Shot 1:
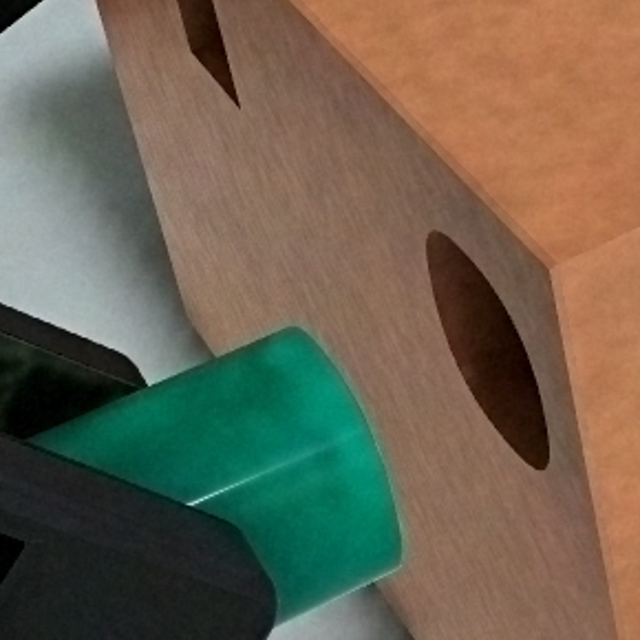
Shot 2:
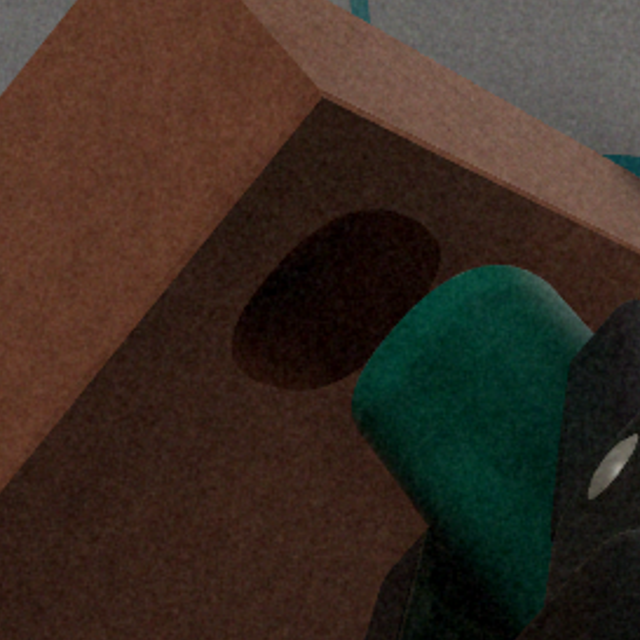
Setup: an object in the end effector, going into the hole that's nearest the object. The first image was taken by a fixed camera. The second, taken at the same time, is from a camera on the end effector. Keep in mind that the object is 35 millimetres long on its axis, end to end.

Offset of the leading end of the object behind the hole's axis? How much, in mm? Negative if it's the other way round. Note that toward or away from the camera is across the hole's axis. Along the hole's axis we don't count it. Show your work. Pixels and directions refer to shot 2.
Shot 2: leading end at [456, 356], hole at [339, 302]
Shot 1: leading end at [347, 445], hole at [486, 349]
Let g be the gap along the axis, d the offset away from shot 2's camera, and s the offset to the right in shot 2
s ≈ 4.6 mm
In shot 2 it looks 9.2 mm out along the axis: 0.81 g + 0.59 d - 0.01 s = 9.2
In shot 1 it looks 2.0 mm across the axis (down is positive): 0.49 d + 0.87 s = 2.0
Solving: g = 14.4 mm, d = -4.1 mm
So: -4.1
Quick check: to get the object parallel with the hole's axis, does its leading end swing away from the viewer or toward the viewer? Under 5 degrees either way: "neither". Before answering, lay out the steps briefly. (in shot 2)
If it were straight, the object would be seen about 58° from end-on
It's seen about 57° from end-on
Its rear end leans 58 - 57 = 1° toward the viewer, so its leading end points away from the viewer
So: neither
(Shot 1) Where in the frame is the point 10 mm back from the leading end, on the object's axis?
[224, 500]
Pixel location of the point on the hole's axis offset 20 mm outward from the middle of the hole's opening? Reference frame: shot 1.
[255, 457]
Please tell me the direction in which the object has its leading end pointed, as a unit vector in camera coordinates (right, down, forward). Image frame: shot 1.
[0.89, -0.35, 0.29]
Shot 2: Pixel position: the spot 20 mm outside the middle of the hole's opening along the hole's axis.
[466, 462]
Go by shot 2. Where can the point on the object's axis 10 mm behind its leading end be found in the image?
[525, 442]
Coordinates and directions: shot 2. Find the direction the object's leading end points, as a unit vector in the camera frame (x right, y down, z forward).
[-0.57, -0.53, 0.63]
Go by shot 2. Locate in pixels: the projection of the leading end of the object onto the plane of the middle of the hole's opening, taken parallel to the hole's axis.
[364, 245]
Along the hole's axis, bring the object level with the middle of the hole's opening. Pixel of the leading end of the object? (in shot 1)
[515, 365]
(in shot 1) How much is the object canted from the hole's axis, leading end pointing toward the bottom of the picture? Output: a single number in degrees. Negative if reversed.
+1
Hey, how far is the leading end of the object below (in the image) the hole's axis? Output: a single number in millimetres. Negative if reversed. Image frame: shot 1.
+2.0
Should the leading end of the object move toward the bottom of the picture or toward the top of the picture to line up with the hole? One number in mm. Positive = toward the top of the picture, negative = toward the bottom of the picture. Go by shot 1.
+2.0
